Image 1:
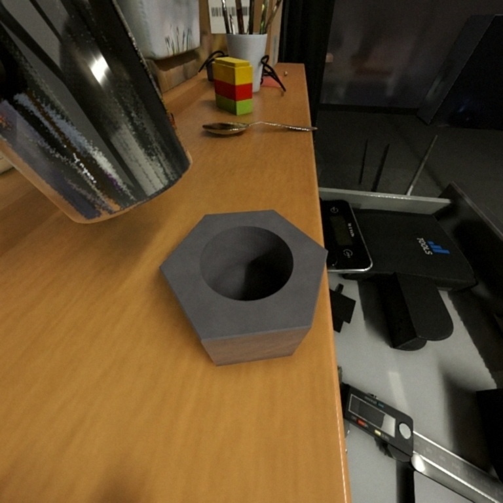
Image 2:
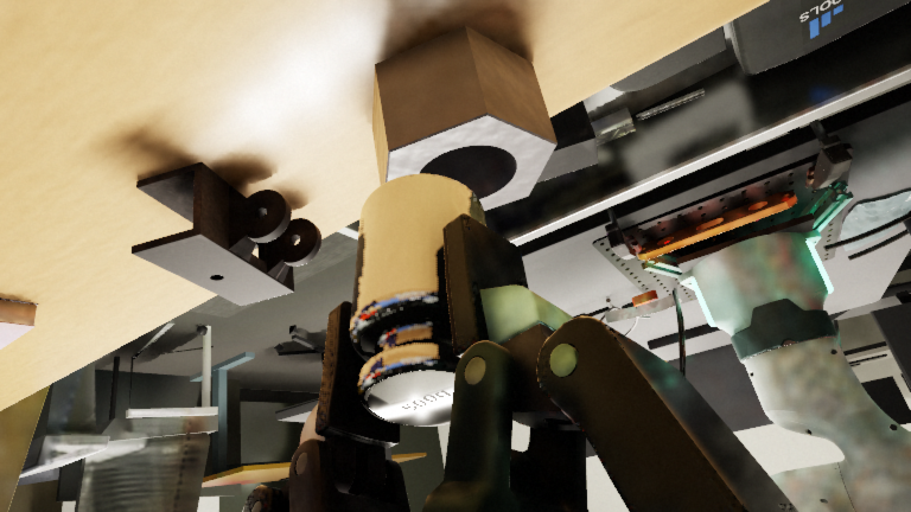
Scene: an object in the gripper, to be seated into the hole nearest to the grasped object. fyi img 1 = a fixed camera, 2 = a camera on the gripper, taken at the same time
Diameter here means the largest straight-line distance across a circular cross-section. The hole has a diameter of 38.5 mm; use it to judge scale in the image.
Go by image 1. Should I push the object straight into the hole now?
Not yet. Swing the object's tail end 14° right and 12° to the near side, pivoting on its leading end. Shift the object 30.4 mm right and 14.5 mm to the near side. Then guide it straight in.
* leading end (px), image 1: (137, 187)
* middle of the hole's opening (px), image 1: (246, 257)
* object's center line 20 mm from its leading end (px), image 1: (82, 111)
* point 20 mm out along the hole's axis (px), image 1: (246, 221)
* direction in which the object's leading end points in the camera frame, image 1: [0.29, 0.70, 0.65]
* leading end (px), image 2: (423, 219)
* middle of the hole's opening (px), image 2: (466, 176)
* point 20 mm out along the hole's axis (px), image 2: (477, 222)
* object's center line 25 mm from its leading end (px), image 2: (424, 283)
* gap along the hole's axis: 30.0 mm
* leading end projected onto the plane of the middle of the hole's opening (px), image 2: (409, 140)
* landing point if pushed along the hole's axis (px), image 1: (168, 250)
